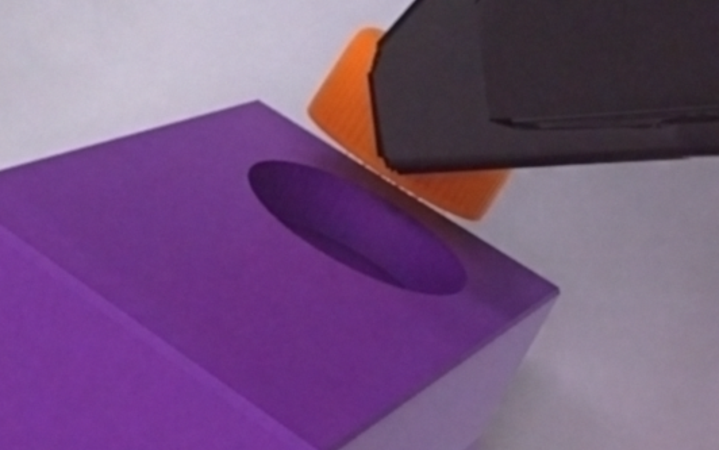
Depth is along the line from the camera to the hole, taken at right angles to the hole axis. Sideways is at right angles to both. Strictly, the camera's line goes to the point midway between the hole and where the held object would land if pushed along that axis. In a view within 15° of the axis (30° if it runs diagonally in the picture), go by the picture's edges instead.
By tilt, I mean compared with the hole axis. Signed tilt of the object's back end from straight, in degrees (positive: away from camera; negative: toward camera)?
+8°
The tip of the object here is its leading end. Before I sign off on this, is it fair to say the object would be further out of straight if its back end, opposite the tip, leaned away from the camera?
Yes
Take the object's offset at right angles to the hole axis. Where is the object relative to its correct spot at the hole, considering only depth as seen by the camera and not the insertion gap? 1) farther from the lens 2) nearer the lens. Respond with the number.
1
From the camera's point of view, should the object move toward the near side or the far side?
Toward the near side.
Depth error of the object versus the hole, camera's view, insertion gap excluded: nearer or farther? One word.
farther
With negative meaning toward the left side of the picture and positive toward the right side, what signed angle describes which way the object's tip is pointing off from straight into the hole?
-5°
